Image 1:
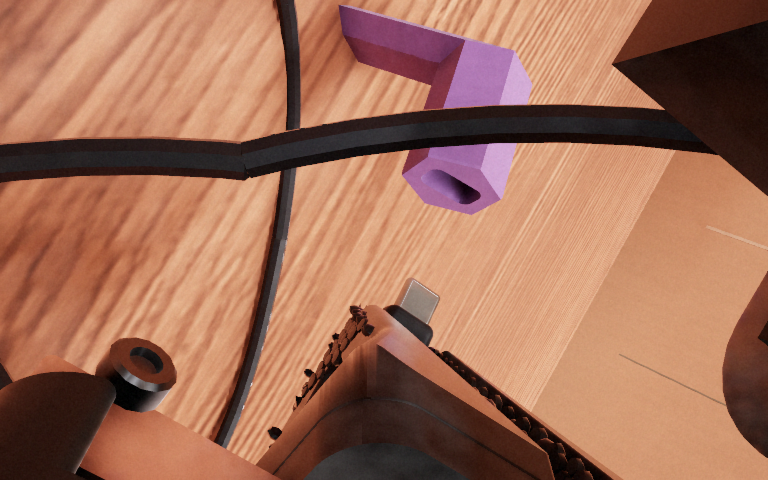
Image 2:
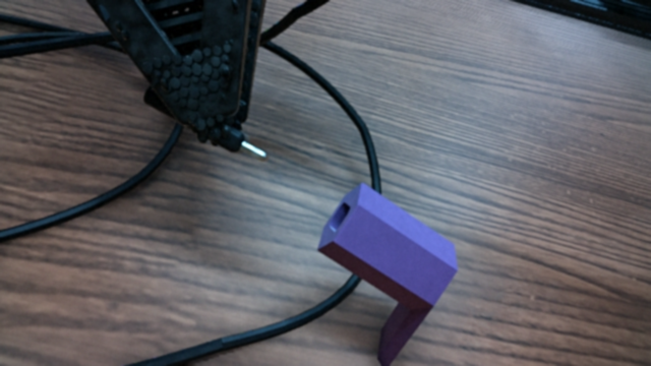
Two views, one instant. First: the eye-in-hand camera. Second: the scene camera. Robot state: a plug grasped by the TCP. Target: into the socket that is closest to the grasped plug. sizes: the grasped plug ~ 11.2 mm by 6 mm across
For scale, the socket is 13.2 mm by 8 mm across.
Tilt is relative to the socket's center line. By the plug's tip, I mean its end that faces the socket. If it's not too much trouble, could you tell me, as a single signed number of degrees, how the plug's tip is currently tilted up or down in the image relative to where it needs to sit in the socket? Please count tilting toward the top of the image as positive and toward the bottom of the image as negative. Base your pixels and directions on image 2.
+4°

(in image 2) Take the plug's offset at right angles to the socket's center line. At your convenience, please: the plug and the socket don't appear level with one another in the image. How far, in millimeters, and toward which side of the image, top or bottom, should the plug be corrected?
Toward the bottom, 2.2 mm

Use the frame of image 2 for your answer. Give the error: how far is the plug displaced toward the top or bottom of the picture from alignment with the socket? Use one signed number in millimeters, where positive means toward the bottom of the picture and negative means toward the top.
-2.2 mm

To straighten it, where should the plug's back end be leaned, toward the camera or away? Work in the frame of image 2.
It should be leaned toward the camera.

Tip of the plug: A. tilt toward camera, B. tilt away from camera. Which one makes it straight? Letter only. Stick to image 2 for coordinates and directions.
B
